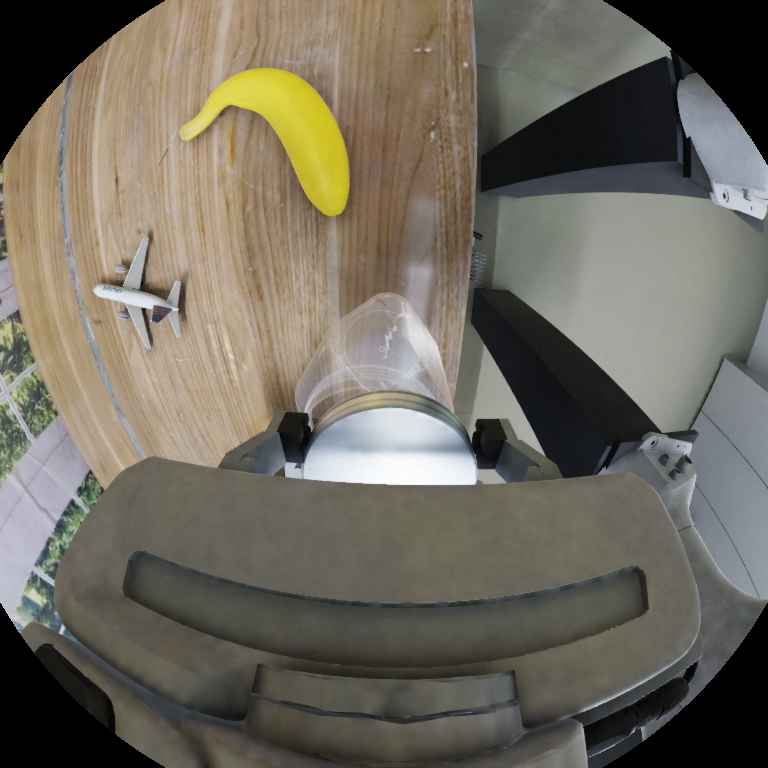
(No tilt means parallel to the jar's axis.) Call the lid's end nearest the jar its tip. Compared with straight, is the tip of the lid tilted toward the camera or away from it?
The tip is tilted 10° away from the camera.
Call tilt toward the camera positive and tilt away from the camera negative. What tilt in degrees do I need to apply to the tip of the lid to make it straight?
+10°
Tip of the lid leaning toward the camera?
No
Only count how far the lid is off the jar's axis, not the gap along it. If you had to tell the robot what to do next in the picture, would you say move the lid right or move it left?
I'd say move it left.
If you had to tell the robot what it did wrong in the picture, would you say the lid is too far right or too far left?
I'd say it's too far right.
